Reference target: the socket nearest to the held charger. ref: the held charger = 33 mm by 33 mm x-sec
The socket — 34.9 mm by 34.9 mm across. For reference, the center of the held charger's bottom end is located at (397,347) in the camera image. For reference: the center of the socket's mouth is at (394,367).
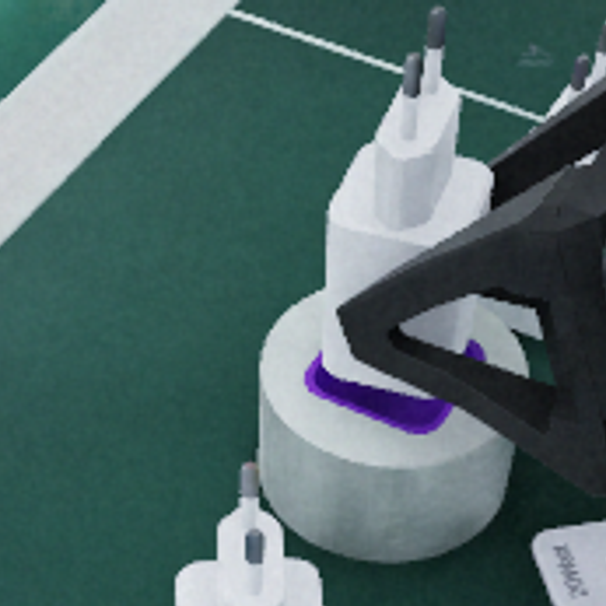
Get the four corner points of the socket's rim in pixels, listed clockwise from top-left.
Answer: (365,304), (483,350), (426,433), (304,384)
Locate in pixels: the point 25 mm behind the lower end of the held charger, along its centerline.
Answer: (405,262)
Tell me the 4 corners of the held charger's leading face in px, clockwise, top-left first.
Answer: (355,292), (477,320), (442,404), (316,374)
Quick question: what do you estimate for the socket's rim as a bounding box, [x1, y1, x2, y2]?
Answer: [304, 304, 483, 433]
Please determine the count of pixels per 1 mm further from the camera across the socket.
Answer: 2.7
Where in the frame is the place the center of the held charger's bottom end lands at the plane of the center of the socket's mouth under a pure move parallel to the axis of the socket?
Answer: (395,368)
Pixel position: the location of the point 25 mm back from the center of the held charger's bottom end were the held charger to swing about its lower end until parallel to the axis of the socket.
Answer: (407,263)
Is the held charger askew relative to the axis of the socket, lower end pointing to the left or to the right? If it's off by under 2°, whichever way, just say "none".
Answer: none
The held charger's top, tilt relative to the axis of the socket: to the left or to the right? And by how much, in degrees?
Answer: Left, 1°
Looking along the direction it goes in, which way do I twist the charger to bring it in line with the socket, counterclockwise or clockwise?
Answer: Twist it 9° clockwise.
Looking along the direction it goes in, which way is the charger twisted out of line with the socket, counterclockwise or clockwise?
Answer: It's twisted 9° counterclockwise out of line.
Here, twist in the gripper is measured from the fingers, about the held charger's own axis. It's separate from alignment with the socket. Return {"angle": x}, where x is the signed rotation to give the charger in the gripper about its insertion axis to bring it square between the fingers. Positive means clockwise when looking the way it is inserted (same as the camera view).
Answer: {"angle": 10}
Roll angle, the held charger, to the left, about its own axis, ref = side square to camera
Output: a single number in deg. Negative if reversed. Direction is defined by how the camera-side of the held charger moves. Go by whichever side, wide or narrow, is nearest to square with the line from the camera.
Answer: 13
